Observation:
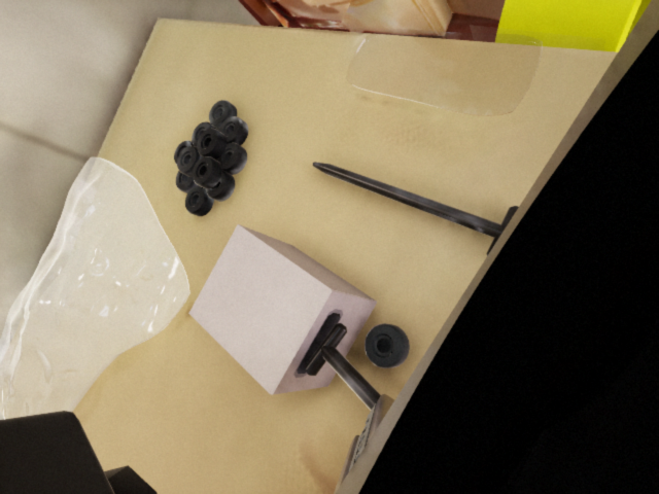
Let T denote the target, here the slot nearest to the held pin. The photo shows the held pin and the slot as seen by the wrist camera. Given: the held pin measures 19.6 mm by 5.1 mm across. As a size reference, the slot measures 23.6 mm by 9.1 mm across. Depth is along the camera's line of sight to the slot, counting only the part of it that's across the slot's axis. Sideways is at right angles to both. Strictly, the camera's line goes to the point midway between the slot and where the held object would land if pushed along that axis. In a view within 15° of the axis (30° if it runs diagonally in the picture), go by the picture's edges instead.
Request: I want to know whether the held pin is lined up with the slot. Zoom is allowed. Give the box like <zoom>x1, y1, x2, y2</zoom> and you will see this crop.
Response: <zoom>280, 260, 420, 400</zoom>
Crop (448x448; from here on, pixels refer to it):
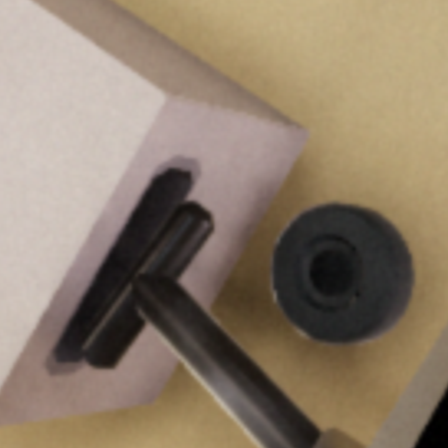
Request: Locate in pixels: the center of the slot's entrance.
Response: (124, 266)
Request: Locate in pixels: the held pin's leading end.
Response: (134, 271)
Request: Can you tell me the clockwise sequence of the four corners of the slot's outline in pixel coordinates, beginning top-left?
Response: (159, 165), (200, 172), (92, 360), (44, 364)
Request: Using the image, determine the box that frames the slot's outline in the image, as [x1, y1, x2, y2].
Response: [44, 165, 200, 364]
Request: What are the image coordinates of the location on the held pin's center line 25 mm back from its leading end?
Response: (284, 431)
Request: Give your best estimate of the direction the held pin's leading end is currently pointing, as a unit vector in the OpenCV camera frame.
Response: [-0.55, -0.40, 0.74]
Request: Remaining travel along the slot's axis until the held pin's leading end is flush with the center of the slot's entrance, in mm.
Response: 1.1 mm
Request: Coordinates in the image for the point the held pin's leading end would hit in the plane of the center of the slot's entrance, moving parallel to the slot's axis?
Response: (127, 265)
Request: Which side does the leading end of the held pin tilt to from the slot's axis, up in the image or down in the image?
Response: up
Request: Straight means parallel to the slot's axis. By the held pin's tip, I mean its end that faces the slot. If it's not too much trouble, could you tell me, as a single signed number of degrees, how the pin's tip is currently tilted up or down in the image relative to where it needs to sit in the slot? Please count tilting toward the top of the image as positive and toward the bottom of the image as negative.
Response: +6°
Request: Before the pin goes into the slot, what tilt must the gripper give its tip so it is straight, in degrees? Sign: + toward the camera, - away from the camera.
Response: +14°
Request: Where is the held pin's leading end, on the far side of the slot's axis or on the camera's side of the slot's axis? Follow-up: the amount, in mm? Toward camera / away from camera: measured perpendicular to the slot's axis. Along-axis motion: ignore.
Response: far side, 0.3 mm
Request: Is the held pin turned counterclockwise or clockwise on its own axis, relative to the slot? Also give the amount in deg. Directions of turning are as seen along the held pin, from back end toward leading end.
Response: clockwise, 7°
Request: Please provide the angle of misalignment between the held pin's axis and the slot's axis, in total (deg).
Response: 16°
